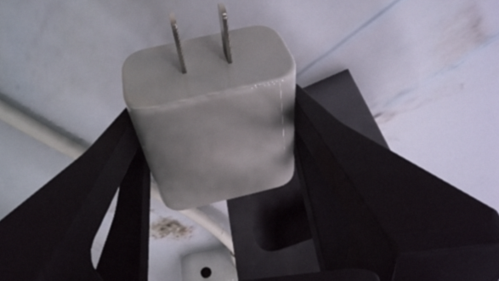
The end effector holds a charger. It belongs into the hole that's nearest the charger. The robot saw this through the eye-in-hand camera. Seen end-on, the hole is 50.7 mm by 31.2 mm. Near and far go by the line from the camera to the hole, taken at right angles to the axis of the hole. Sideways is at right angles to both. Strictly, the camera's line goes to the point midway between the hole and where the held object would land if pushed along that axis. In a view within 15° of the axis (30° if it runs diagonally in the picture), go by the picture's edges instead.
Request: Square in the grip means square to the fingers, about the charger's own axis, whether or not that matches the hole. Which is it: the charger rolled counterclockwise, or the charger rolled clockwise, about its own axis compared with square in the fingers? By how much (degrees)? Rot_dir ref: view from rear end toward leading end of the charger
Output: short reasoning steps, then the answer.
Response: Across its leading end, its midline runs from (160, 186) to (286, 155)
Square in the fingers, that would run from (160, 178) to (288, 162)
So it's rolled about 9° counterclockwise
Answer: 9 degrees counterclockwise
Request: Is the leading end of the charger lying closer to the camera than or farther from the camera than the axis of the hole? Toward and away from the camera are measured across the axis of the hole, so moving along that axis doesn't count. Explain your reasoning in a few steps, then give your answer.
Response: Leading end at (224, 170), hole at (309, 200)
Gap along the axis ≈ 32.1 mm
Pushed straight in, it lands at (257, 210)
Its miss has a component of 22.2 px farther from the camera
Scale that way ≈ 2.11 px/mm
Offset = 22.2 / 2.11 = 10.5 mm
Answer: farther
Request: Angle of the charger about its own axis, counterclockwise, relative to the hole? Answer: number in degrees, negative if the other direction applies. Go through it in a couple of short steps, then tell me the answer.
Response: Across its leading end, its midline runs from (160, 186) to (286, 155)
Matched to the hole, that would run from (160, 180) to (287, 160)
So it's rolled about 6° counterclockwise
Answer: +6
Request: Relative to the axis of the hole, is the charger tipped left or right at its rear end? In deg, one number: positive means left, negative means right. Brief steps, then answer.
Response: Leading end at (224, 170)
50 mm back along its center line: (204, 57)
If it were straight, that would be at (146, 77)
The difference has a component of 58.7 px right
At about 3.6 px/mm, that's 58.7 / 3.6 = 16.3 mm
Its rear end leans asin(16.3 / 50) = 19° that way, so its leading end points left
Answer: -19
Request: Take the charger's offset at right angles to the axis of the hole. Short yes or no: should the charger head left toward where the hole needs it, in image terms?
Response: No
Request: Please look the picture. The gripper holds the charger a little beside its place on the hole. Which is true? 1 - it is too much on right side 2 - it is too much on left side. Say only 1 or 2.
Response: 2
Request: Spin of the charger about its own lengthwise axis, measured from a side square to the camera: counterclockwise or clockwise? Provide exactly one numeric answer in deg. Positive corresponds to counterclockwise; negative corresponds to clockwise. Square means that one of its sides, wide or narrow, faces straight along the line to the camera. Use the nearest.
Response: +5
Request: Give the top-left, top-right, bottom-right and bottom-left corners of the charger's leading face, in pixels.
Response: (157, 158), (275, 130), (298, 184), (165, 217)
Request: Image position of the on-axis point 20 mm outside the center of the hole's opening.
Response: (293, 174)
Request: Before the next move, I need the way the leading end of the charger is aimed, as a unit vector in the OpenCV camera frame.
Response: [0.10, 0.70, 0.71]
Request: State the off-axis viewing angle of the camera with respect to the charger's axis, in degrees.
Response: 39
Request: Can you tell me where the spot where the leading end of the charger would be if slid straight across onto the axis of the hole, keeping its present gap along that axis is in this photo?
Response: (281, 156)
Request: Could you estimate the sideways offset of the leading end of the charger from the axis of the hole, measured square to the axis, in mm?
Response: 21.9
